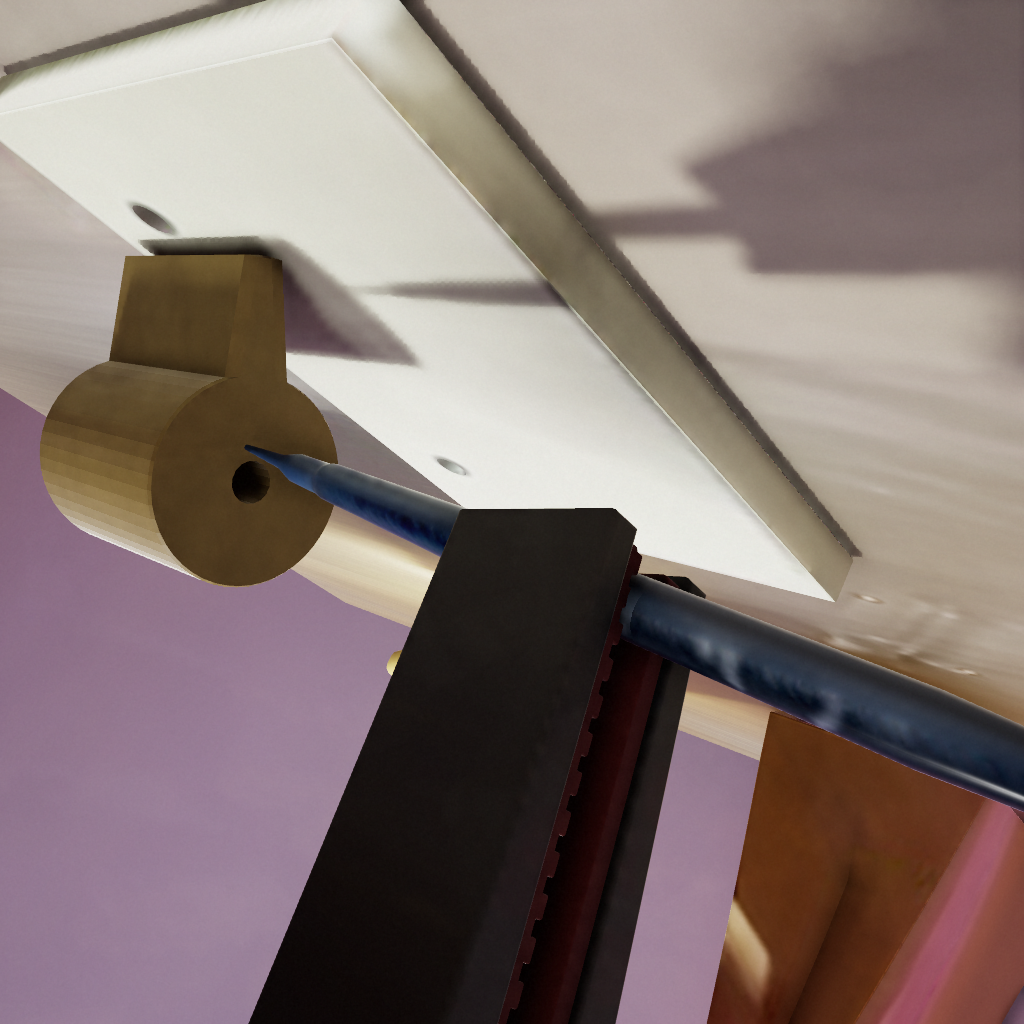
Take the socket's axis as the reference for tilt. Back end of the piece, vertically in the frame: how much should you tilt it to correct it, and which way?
5°, up

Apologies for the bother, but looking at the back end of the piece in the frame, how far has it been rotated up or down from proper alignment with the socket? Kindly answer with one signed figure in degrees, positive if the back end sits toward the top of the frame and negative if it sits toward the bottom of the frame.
-5°

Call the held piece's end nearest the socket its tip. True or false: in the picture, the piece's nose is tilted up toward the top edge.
True

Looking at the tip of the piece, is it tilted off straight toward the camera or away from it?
Away

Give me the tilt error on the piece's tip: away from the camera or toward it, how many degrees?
Away from the camera, 2°

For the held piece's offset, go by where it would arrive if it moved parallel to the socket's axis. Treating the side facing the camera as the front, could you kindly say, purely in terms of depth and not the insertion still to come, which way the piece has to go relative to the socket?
Toward the back

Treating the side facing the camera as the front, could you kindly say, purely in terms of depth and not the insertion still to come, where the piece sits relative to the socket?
In front of it

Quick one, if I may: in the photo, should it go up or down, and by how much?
Down, 6 mm

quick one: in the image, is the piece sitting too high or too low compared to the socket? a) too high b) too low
a
